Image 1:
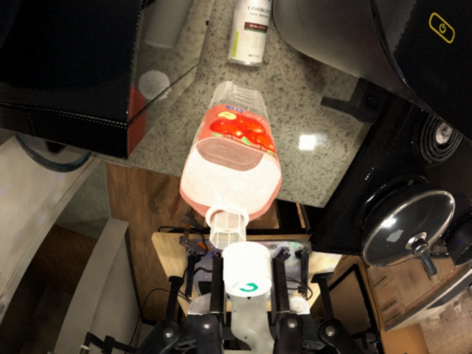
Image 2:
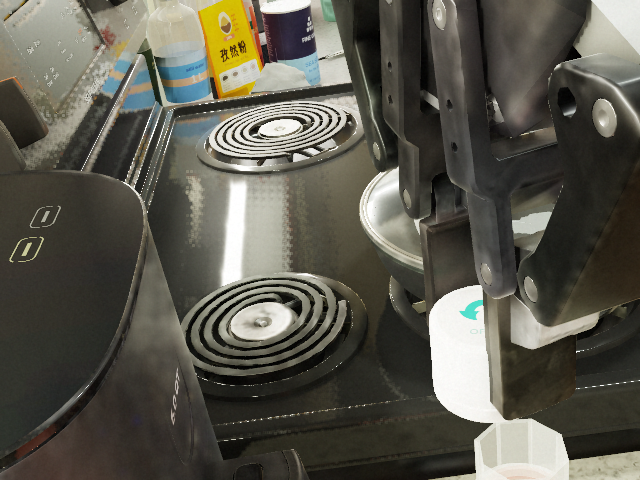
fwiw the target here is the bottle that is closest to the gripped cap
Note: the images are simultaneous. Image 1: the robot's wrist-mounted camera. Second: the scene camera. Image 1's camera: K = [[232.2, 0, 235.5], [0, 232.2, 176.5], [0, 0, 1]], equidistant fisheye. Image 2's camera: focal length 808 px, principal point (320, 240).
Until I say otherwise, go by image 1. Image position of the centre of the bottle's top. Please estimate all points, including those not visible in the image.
(227, 240)

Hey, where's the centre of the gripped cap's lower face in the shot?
(245, 255)

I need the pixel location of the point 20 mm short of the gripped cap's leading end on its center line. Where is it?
(246, 282)

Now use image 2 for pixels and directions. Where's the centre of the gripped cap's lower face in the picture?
(489, 383)

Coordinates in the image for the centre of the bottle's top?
(520, 449)

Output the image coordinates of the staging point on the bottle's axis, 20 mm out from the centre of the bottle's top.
(519, 392)

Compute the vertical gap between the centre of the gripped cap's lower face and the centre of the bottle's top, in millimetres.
14.4 mm

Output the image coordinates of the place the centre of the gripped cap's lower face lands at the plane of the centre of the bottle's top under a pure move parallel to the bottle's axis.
(490, 423)

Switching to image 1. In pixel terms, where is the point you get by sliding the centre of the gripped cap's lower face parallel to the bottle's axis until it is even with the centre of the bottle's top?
(245, 238)

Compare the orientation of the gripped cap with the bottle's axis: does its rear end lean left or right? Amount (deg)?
0°

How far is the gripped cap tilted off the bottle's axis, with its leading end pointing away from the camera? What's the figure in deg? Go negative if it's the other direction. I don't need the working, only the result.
1

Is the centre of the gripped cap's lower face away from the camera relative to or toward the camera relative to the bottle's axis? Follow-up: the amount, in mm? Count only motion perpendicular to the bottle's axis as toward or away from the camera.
toward, 2.3 mm

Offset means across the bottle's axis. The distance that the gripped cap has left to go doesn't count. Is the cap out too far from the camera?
No

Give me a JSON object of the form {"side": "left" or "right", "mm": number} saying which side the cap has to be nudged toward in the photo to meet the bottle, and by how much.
{"side": "left", "mm": 12.3}
